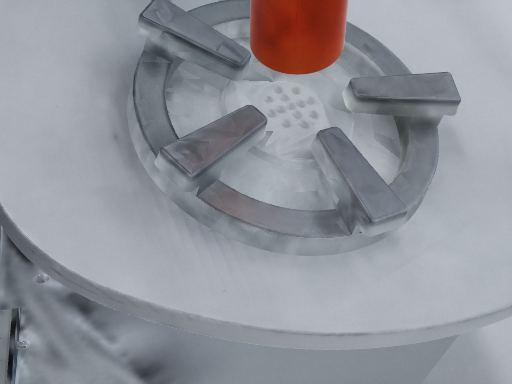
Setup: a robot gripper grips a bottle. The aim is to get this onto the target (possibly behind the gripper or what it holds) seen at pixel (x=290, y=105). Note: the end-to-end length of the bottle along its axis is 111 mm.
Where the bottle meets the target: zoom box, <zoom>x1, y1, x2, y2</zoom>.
<zoom>200, 0, 400, 200</zoom>
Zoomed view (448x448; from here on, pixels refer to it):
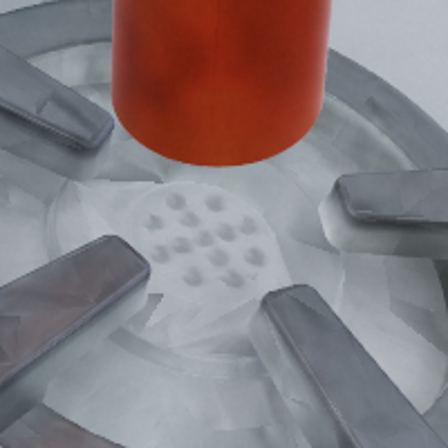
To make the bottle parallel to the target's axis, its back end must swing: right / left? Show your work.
Lower end at [216, 98]
10 mm back along its center line: [218, 52]
If it were straight, that would be at [232, 55]
The difference has a component of 14.3 px left
At about 6.06 px/mm, that's 14.3 / 6.06 = 2.4 mm
Its back end leans asin(2.4 / 10) = 14° that way, so its lower end points right
Final answer: right
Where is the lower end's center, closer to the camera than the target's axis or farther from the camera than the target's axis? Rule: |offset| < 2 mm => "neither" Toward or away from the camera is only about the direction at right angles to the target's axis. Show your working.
Lower end at [216, 98], target at [203, 235]
Gap along the axis ≈ 39.4 mm
Pushed straight on, it lands at [161, 253]
Its miss has a component of 31.1 px closer to the camera
Scale that way ≈ 3.88 px/mm
Offset = 31.1 / 3.88 = 8.0 mm
Final answer: closer
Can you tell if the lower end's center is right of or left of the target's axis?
left
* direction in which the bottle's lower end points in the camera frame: [0.01, 0.65, 0.76]
